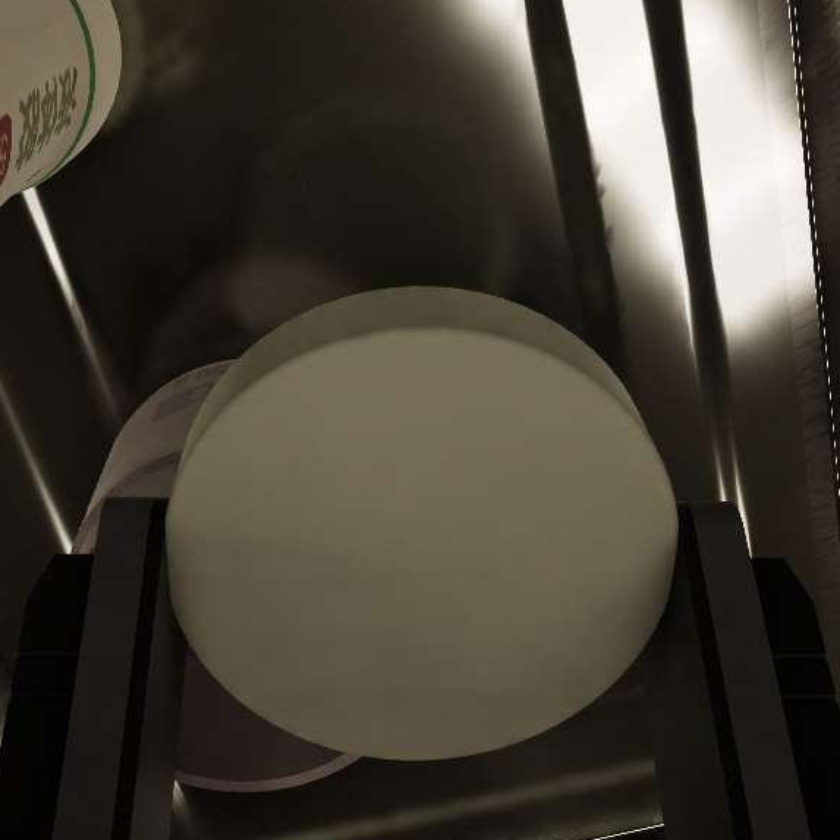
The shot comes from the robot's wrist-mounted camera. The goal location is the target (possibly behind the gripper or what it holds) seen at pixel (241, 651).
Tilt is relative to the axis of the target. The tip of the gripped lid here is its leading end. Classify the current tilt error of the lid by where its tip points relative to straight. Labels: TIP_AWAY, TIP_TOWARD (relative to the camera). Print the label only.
TIP_TOWARD
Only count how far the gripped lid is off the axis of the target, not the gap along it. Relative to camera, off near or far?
Near
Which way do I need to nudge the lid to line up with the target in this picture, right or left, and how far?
Left, 20.2 mm
